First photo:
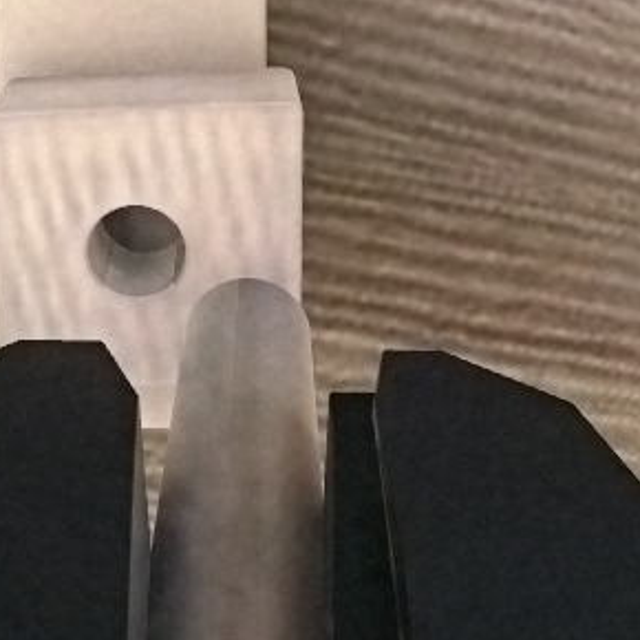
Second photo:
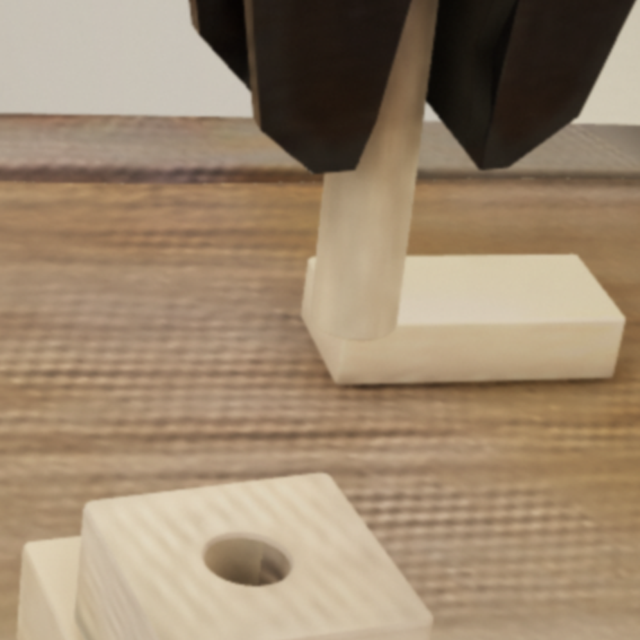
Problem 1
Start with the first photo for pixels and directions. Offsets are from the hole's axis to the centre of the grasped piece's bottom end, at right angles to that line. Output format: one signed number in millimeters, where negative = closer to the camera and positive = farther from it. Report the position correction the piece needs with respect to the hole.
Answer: 5
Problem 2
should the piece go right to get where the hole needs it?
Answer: no
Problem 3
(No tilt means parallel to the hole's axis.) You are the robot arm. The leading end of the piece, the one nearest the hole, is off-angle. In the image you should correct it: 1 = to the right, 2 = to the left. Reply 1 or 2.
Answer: 2
